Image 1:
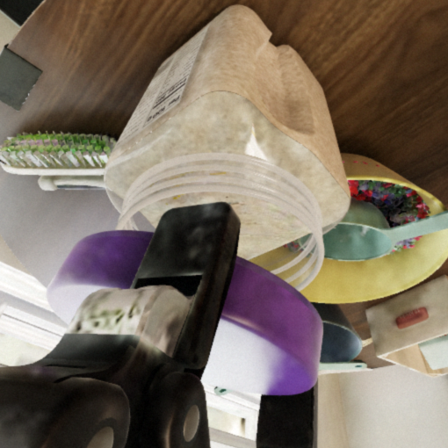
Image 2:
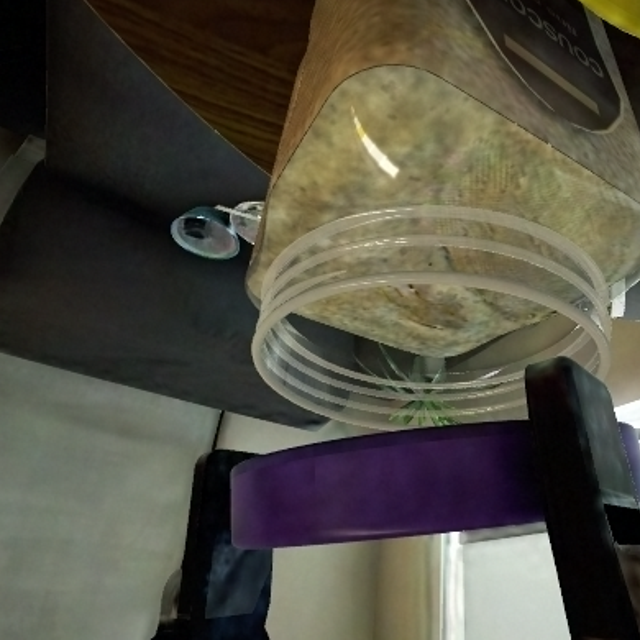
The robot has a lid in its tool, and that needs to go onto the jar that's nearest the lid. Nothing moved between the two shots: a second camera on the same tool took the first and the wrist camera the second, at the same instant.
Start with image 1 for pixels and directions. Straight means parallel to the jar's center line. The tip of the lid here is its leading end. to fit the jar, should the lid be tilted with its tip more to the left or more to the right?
left
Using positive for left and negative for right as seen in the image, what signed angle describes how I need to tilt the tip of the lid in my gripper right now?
11°
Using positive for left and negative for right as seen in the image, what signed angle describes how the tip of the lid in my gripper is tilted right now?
-11°
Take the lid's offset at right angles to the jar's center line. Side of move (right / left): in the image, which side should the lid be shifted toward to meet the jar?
Right
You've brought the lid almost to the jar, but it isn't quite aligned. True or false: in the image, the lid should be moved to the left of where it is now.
False
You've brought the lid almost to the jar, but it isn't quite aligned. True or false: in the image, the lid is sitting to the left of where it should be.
True
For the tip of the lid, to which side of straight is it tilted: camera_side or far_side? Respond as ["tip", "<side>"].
["tip", "camera_side"]
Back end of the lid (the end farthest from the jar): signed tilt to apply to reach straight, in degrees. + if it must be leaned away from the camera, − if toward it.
-6°
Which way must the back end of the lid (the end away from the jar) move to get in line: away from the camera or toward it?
Toward it
